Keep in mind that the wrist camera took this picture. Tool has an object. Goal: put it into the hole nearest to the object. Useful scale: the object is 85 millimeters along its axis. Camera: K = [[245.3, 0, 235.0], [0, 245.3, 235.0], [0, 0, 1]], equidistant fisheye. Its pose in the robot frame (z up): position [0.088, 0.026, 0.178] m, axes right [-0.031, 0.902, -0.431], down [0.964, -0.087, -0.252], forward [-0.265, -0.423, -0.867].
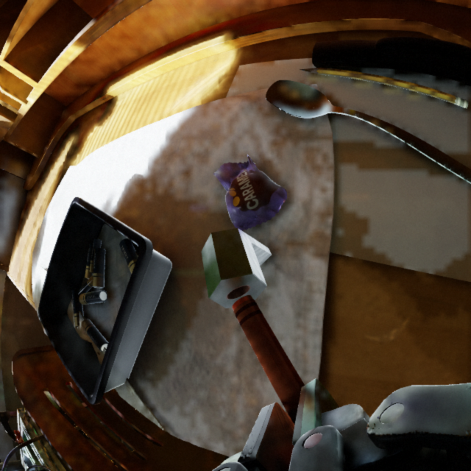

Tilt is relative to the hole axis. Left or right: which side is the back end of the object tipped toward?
Right
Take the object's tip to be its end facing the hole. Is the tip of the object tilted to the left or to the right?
The tip is tilted to the left.
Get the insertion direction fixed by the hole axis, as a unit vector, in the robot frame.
[-0.81, -0.44, -0.38]
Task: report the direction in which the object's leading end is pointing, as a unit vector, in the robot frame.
[-0.77, -0.59, -0.25]
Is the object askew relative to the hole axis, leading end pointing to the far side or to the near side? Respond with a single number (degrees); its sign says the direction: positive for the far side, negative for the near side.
-3
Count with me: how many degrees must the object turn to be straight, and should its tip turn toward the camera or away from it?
3 degrees, away from the camera.
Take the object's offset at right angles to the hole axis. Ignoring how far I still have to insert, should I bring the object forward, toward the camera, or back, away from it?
I should bring it forward.
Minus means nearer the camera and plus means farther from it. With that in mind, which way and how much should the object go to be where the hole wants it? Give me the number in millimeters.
-1.6 mm
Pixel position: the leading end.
[241, 301]
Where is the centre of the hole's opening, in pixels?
[238, 292]
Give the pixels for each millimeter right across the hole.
2.0
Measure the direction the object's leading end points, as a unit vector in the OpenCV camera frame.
[-0.40, -0.63, 0.67]
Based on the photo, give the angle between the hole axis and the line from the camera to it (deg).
56 degrees
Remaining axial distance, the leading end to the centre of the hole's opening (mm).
4.3 mm
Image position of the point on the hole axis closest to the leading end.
[240, 299]
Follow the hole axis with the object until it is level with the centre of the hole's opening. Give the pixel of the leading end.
[239, 294]
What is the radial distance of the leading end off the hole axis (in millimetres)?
1.7 mm
